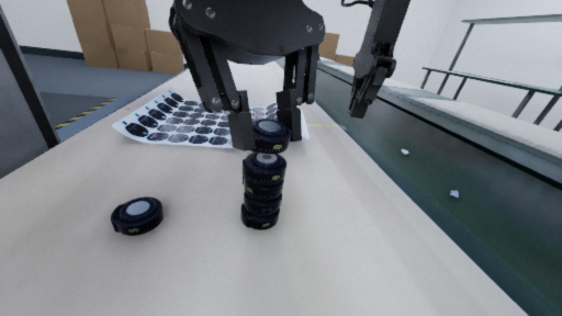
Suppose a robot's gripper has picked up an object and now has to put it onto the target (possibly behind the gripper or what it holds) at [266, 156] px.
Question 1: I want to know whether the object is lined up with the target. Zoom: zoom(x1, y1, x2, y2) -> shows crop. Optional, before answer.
zoom(200, 80, 310, 190)
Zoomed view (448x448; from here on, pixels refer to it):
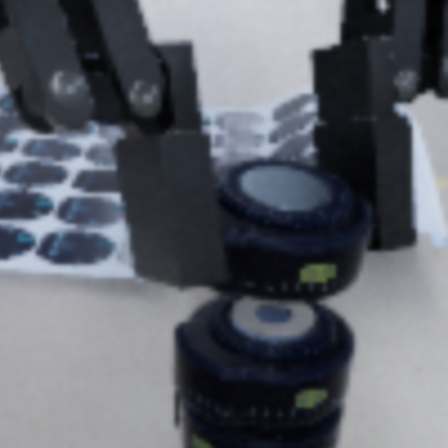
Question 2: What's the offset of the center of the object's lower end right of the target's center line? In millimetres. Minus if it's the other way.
-1.7
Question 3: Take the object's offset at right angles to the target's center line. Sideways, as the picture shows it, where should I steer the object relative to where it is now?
Further right
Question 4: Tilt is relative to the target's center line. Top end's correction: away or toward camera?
away
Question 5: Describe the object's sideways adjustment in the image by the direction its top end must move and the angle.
Left, 2°
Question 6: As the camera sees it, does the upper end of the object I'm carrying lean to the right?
Yes
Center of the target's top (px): [273, 312]
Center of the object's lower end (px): [269, 253]
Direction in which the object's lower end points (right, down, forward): [-0.17, 0.81, 0.56]
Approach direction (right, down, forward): [-0.12, 0.86, 0.49]
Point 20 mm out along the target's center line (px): [284, 202]
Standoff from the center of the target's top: 10.7 mm
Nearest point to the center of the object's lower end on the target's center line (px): [279, 255]
